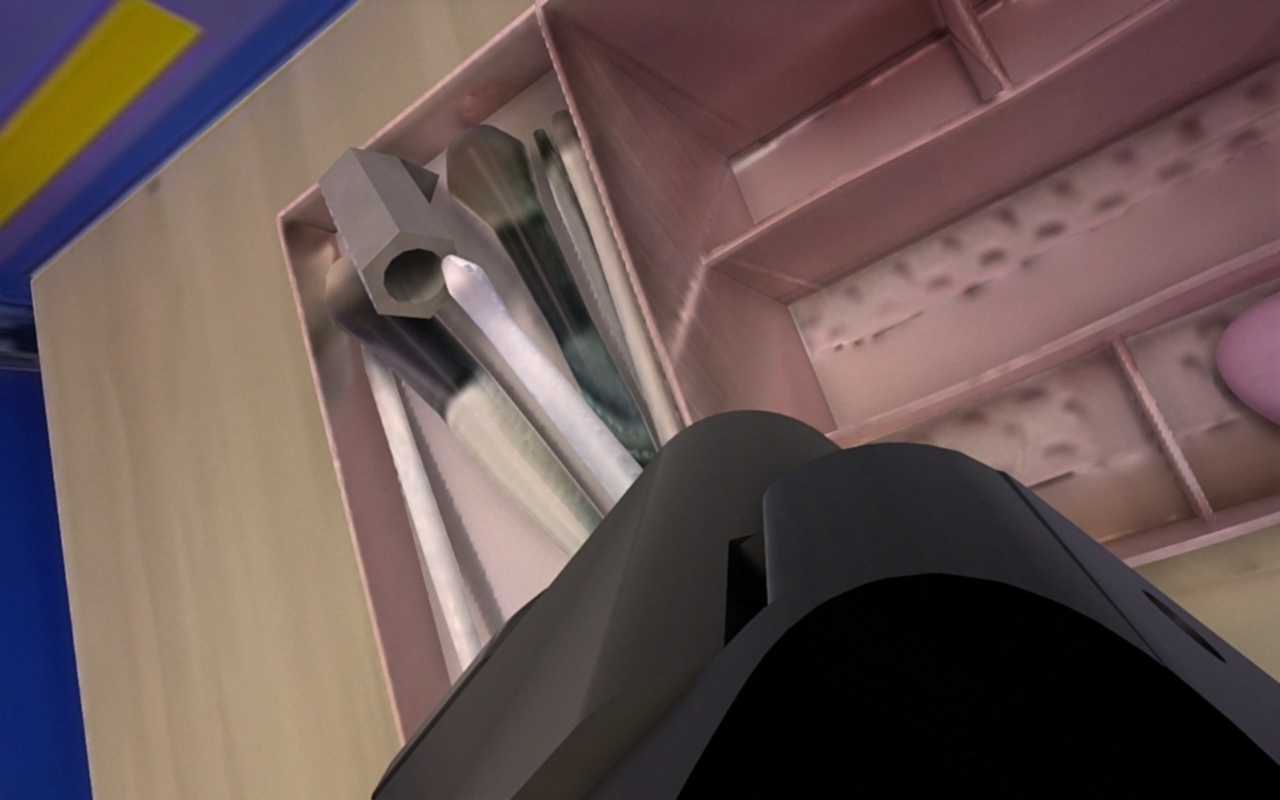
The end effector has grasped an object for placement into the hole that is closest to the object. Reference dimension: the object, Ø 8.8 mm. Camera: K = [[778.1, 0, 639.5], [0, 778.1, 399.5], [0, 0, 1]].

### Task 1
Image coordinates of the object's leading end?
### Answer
x=449, y=262
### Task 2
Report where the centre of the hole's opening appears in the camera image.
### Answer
x=415, y=277
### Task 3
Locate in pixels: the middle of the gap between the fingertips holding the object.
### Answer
x=728, y=597
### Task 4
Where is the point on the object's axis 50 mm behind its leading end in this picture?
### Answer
x=565, y=406
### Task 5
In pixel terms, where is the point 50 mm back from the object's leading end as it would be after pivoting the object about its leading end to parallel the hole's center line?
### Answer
x=535, y=394
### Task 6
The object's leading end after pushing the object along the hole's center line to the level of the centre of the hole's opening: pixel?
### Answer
x=445, y=255
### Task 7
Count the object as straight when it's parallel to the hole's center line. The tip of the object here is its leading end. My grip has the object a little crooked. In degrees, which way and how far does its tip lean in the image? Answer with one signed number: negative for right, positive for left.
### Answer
4°
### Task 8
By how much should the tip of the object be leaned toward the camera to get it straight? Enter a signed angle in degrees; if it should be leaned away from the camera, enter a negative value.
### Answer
-9°
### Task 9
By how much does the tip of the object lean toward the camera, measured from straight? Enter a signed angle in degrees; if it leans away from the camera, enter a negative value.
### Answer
9°
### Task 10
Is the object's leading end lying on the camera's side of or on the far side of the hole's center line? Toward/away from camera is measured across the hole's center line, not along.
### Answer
camera's side
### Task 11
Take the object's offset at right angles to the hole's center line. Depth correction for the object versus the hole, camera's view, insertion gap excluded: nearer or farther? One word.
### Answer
farther
